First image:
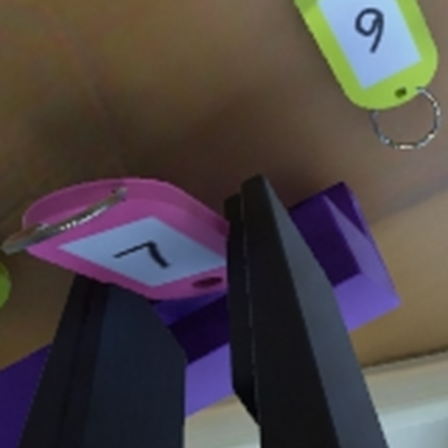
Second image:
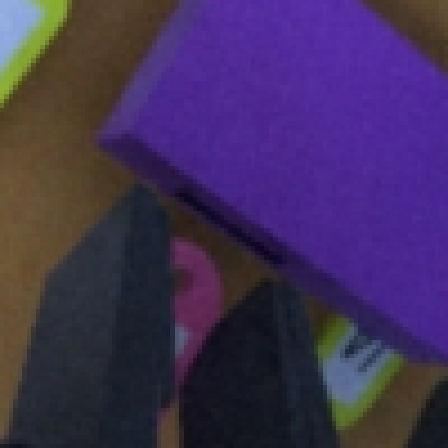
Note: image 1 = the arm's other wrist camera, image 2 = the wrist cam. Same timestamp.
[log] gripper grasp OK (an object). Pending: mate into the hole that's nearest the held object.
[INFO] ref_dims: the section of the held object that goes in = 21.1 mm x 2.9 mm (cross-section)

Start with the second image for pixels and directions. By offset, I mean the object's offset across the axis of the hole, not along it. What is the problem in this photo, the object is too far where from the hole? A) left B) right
A
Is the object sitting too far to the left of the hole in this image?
Yes
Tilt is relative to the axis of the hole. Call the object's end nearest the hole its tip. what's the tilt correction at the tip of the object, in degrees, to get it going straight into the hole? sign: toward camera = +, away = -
-4°
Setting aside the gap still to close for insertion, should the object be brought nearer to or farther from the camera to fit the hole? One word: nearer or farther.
farther
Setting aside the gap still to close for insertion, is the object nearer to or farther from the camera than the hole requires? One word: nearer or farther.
nearer
